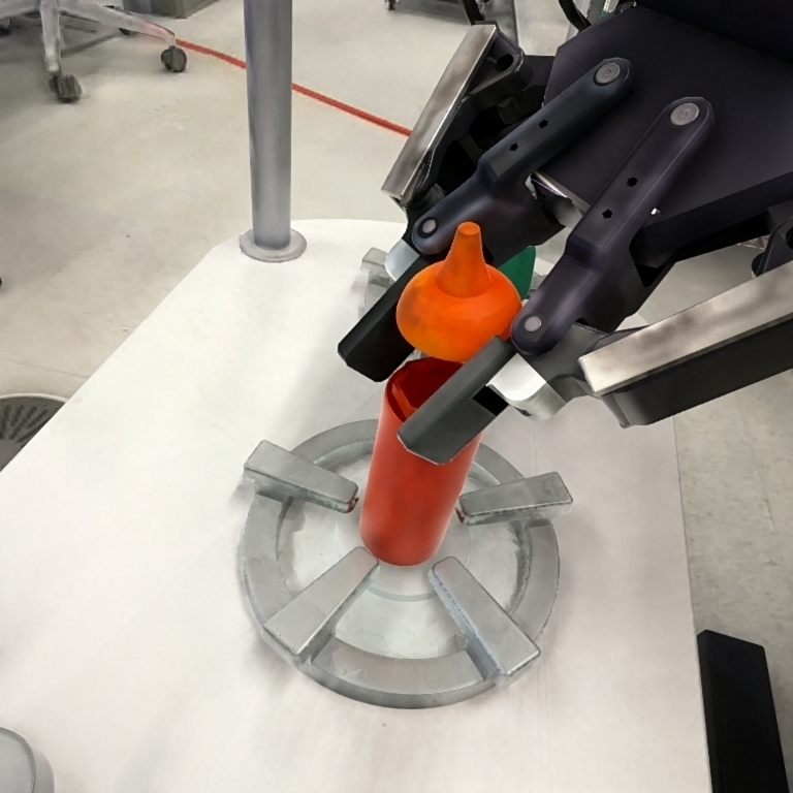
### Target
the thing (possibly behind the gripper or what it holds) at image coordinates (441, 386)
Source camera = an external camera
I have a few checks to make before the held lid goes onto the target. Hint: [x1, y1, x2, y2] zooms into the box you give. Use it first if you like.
[280, 220, 600, 540]
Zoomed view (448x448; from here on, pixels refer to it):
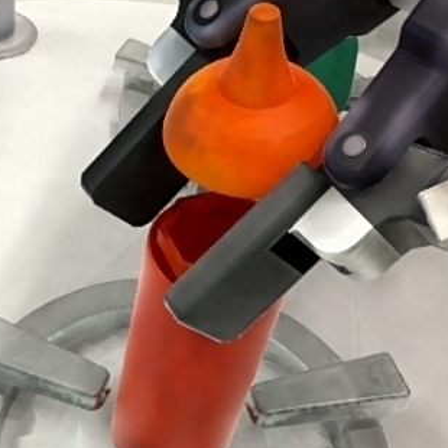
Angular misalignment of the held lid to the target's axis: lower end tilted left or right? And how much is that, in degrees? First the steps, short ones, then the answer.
Lower end at [252, 136]
20 mm back along its center line: [257, 51]
If it were straight, that would be at [271, 48]
The difference has a component of 12.6 px left
At about 5.54 px/mm, that's 12.6 / 5.54 = 2.3 mm
Its rear end leans asin(2.3 / 20) = 7° that way, so its lower end points right
=> 7° right
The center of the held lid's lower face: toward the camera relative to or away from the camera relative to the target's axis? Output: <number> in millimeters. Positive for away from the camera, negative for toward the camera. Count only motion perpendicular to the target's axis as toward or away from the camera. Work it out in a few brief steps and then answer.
Lower end at [252, 136], target at [225, 233]
Gap along the axis ≈ 28.4 mm
Pushed straight on, it lands at [229, 238]
Its miss has a component of 4.6 px toward the camera
Scale that way ≈ 3.07 px/mm
Offset = 4.6 / 3.07 = 1.5 mm
=> -1.5
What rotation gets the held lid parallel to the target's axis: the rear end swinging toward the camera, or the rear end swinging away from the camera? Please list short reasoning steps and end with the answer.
Lower end at [252, 136]
20 mm back along its center line: [257, 51]
If it were straight, that would be at [271, 48]
The difference has a component of 5.3 px toward the camera
At about 2.89 px/mm, that's 5.3 / 2.89 = 1.8 mm
Its rear end leans asin(1.8 / 20) = 5° that way, so its lower end points away from the camera
=> away
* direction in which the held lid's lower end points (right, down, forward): [0.02, 0.66, 0.75]
